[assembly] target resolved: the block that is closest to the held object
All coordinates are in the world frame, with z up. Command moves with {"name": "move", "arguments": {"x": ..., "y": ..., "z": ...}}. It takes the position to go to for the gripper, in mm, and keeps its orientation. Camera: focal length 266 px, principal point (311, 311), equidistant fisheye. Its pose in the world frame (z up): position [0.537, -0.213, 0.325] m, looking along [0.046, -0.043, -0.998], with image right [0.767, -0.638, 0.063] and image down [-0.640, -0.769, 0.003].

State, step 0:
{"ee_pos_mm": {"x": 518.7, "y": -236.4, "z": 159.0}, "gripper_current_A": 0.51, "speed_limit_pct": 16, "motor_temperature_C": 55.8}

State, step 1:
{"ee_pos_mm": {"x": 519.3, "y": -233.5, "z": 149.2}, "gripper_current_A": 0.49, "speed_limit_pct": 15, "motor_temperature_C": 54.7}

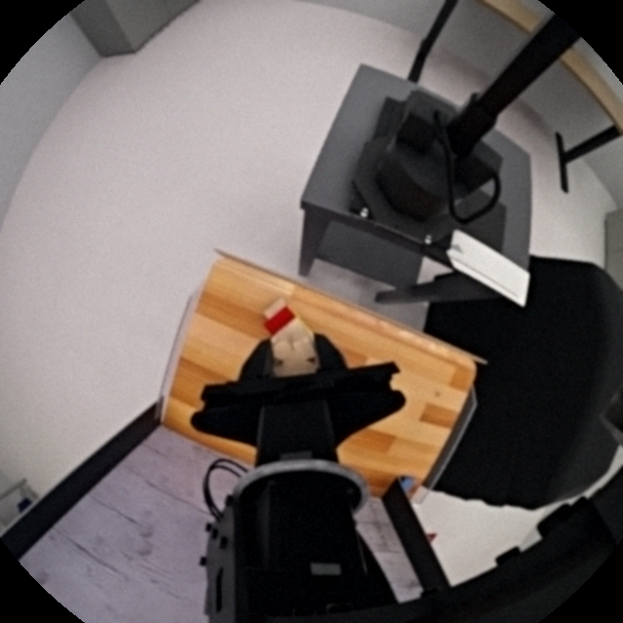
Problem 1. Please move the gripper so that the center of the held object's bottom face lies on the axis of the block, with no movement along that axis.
{"name": "move", "arguments": {"x": 519.2, "y": -233.8, "z": 149.2}}
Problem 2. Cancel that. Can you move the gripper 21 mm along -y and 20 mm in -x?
{"name": "move", "arguments": {"x": 499.3, "y": -254.5, "z": 149.2}}
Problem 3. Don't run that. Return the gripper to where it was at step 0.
{"name": "move", "arguments": {"x": 518.7, "y": -236.4, "z": 159.0}}
